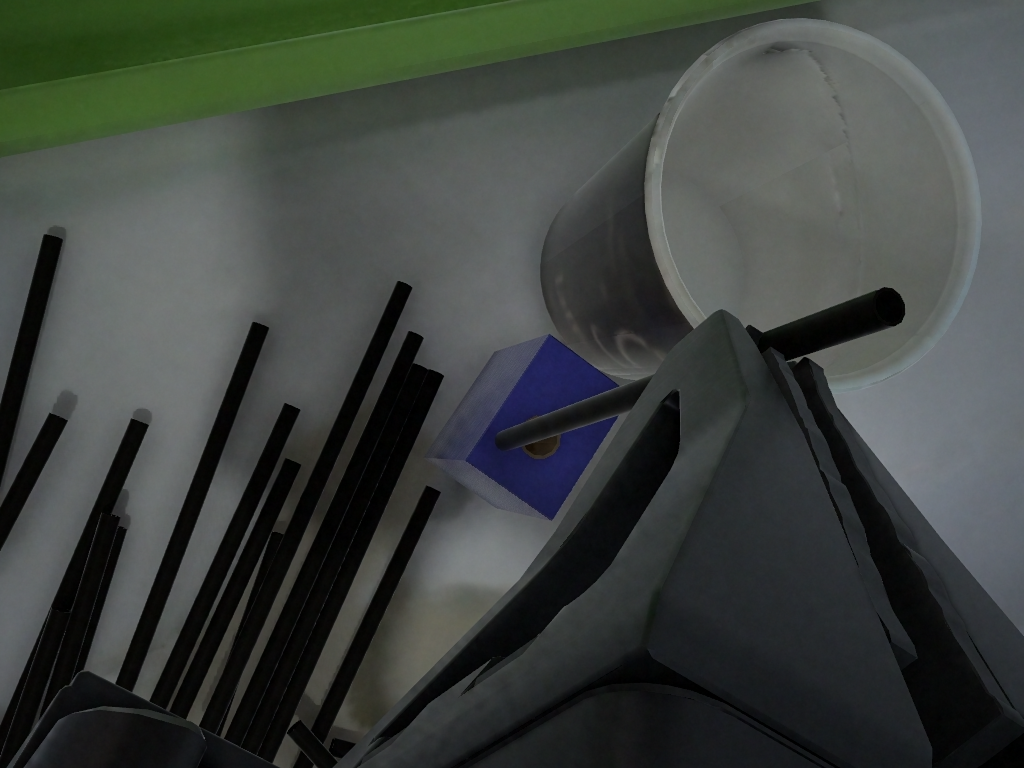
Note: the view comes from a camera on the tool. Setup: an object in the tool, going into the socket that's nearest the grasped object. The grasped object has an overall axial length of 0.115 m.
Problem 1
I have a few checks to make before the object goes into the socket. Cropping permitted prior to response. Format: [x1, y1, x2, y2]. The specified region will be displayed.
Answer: [420, 340, 620, 540]
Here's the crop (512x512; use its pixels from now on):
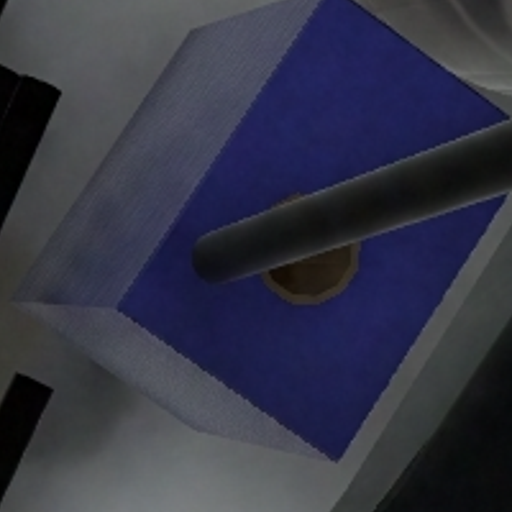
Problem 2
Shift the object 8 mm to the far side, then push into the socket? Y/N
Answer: No. Tilt the object's tail end 7° toward the bottom of the picture and 5° to the near side, pivoting on its leading end. Then make that move, and slide it straight in.
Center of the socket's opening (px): (307, 249)
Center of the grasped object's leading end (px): (216, 258)
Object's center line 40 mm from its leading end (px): (427, 184)
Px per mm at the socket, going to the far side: 11.7
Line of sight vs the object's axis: 22°
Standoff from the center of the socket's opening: 2 mm
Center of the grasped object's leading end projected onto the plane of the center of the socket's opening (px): (208, 258)
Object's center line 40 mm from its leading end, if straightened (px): (376, 257)
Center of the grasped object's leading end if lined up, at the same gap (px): (316, 248)
